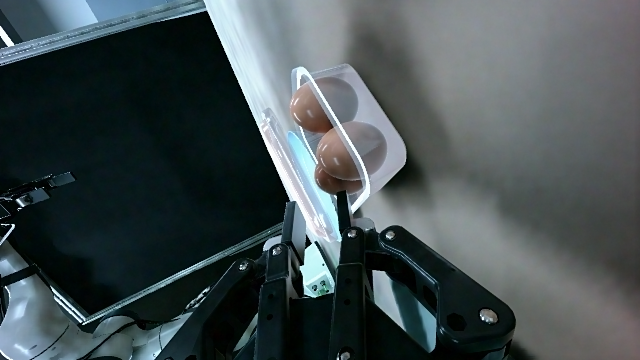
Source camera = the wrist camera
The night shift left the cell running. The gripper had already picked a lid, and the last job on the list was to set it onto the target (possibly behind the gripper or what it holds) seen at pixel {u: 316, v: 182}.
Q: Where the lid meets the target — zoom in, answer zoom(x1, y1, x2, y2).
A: zoom(200, 70, 410, 280)
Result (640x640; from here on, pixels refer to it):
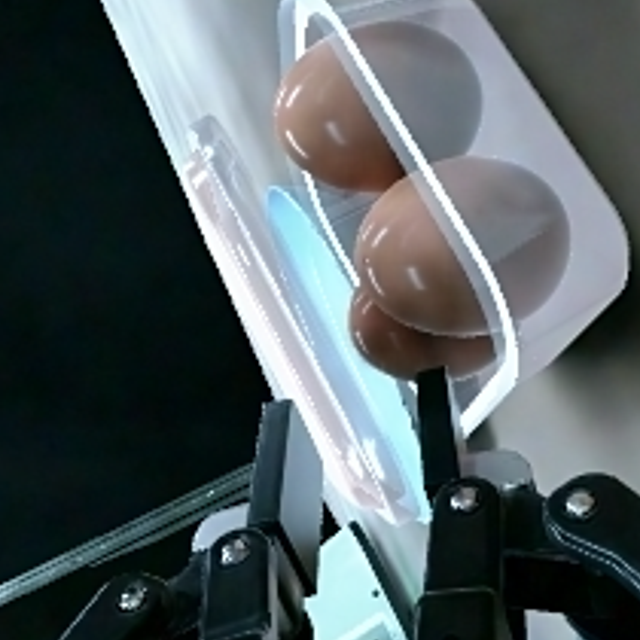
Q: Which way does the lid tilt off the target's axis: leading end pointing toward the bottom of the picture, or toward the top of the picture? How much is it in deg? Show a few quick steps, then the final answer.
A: Leading end at (308, 331)
10 mm back along its center line: (275, 348)
If it were straight, that would be at (274, 346)
The difference has a component of 1.6 px toward the bottom of the picture
At about 3.77 px/mm, that's 1.6 / 3.77 = 0.4 mm
Its rear end leans asin(0.4 / 10) = 2° that way, so its leading end points toward the top of the picture
=> Up, 2°
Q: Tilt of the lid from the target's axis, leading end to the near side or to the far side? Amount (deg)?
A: Near side, 3°
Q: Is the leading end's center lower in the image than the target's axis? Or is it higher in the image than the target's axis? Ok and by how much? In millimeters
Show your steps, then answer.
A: Leading end at (308, 331), target at (353, 341)
Gap along the axis ≈ 9.9 mm
Pushed straight on, it lands at (341, 315)
Its miss has a component of 28.5 px toward the top of the picture
Scale that way ≈ 3.7 px/mm
Offset = 28.5 / 3.7 = 7.7 mm
=> Higher, 7.7 mm
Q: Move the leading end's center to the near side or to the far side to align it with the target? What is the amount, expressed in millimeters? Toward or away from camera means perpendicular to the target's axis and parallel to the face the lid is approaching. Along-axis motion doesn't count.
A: Unclear from this view: somewhere between 13.0 mm to the near side and 6.0 mm to the far side. I'd look again from closer, or from another side.
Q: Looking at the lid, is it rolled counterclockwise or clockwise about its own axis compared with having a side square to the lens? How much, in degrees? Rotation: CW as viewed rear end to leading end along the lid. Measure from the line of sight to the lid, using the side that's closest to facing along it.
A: Counterclockwise, 6°
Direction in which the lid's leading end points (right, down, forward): [0.88, -0.46, 0.15]
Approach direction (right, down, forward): [0.89, -0.41, 0.20]
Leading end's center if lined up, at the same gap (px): (320, 357)
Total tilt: 4°
